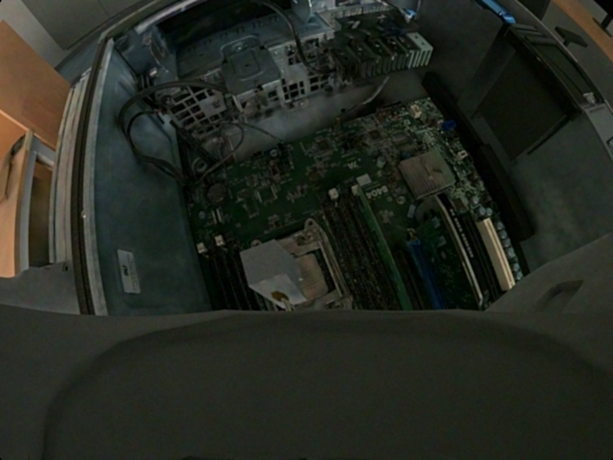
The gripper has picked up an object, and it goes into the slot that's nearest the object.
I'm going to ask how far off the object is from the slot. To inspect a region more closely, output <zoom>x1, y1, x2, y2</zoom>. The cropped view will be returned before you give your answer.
<zoom>240, 230, 340, 330</zoom>
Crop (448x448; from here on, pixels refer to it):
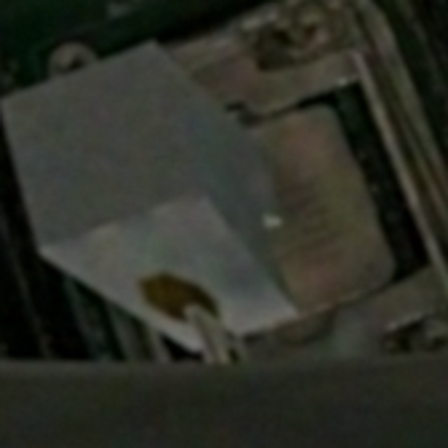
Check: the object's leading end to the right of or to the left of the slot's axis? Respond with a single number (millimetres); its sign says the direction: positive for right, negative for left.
3.0
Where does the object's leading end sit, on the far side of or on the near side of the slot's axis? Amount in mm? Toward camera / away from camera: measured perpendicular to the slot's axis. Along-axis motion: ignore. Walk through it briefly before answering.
Leading end at (215, 324), slot at (183, 302)
Gap along the axis ≈ 7.0 mm
Pushed straight in, it lands at (197, 273)
Its miss has a component of 22.9 px to the near side
Scale that way ≈ 1.8 px/mm
Offset = 22.9 / 1.8 = 12.7 mm
Answer: near side, 12.7 mm
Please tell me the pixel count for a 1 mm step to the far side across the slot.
1.7
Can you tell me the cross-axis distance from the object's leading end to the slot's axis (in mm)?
13.1 mm
